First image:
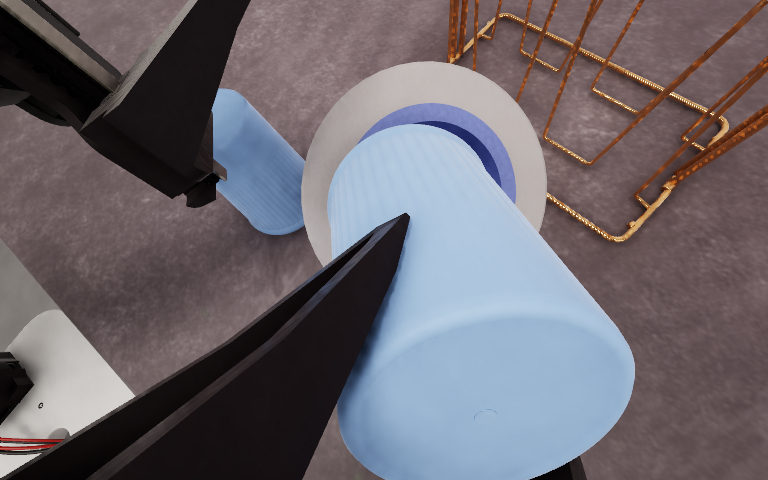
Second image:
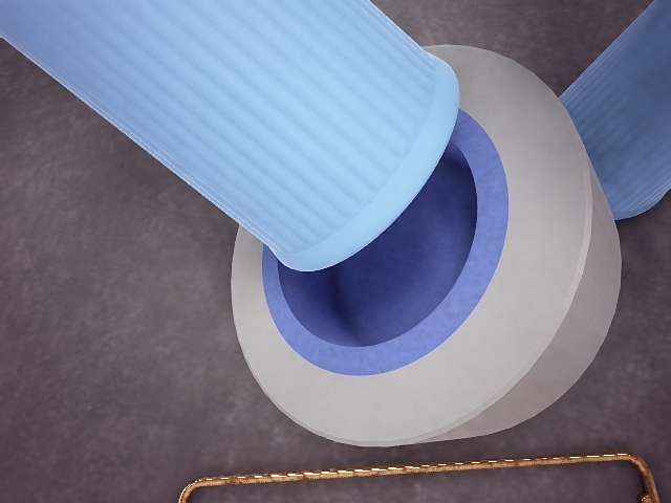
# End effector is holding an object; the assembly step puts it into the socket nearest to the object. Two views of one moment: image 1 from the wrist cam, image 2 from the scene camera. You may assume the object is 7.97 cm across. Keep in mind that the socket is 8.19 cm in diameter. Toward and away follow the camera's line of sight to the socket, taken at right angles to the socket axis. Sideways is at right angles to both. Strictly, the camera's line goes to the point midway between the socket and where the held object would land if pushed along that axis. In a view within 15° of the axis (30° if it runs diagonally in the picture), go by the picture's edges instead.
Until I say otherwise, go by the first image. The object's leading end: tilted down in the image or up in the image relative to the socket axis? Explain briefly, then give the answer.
Leading end at (409, 209)
50 mm back along its center line: (429, 263)
If it were straight, that would be at (446, 219)
The difference has a component of 46.5 px down in the image
At about 2.94 px/mm, that's 46.5 / 2.94 = 15.8 mm
Its rear end leans asin(15.8 / 50) = 18° that way, so its leading end points up in the image
Answer: Up
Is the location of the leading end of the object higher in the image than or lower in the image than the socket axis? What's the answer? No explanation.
Lower
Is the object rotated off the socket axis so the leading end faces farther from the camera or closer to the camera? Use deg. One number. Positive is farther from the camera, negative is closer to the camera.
2
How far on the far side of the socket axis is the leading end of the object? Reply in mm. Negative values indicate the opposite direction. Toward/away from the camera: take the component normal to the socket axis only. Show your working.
The first image: leading end at (409, 209), socket at (432, 199)
The second image: leading end at (354, 163), socket at (361, 227)
Let g be the gap along the axis, d the offset away from the first image's camera, and s the offset downward in the first image
s ≈ 7.2 mm
In the first image it looks -10.7 mm out along the axis: 0.32 g + 0.95 d - 0.06 s = -10.7
In the second image it looks 11.9 mm out along the axis: 0.65 g + 0.18 d + 0.74 s = 11.9
Solving: g = 14.5 mm, d = -15.7 mm
Answer: -15.7
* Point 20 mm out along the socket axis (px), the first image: (446, 201)
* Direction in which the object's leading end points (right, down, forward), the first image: [-0.06, -0.46, 0.89]
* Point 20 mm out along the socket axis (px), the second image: (325, 207)
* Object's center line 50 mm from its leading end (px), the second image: (224, 54)
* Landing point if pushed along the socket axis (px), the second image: (378, 181)
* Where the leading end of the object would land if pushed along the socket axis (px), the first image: (402, 208)
